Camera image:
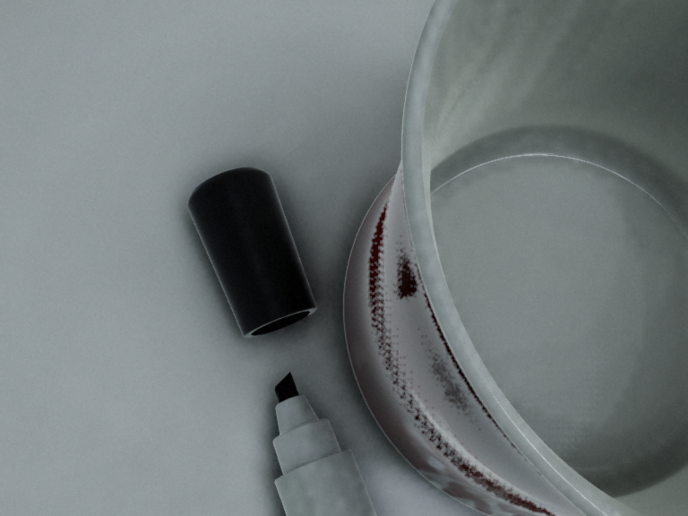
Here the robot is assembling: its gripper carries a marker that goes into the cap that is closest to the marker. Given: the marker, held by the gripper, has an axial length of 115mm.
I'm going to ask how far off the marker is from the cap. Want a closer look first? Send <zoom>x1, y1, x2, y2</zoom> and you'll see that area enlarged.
<zoom>150, 236, 430, 516</zoom>
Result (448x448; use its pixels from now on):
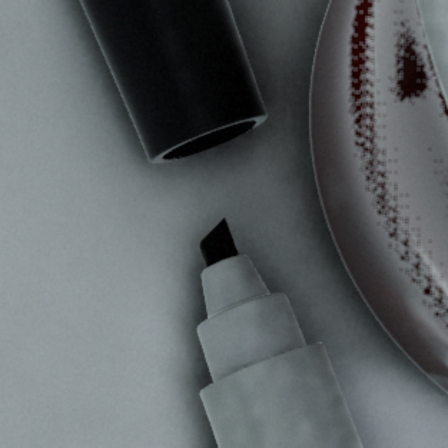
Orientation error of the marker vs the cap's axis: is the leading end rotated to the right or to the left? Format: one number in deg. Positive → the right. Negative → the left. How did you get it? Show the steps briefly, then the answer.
Leading end at (213, 223)
20 mm back along its center line: (267, 370)
If it were straight, that would be at (267, 370)
The difference has a component of 0.3 px to the left
At about 7.95 px/mm, that's 0.3 / 7.95 = 0.0 mm
Its back end leans asin(0.0 / 20) = 0° that way
Answer: 0
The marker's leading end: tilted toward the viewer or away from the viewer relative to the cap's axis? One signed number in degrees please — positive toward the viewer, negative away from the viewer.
-8
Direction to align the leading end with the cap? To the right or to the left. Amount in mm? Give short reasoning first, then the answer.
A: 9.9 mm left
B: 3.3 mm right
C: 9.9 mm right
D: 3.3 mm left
Leading end at (213, 223), cap at (209, 139)
Gap along the axis ≈ 10.3 mm
Pushed straight in, it lands at (186, 150)
Its miss has a component of 25.2 px to the left
Scale that way ≈ 7.6 px/mm
Offset = 25.2 / 7.6 = 3.3 mm
Answer: B
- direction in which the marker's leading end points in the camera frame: [-0.37, -0.87, 0.33]
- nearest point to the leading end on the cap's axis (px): (236, 213)
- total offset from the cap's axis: 3.7 mm
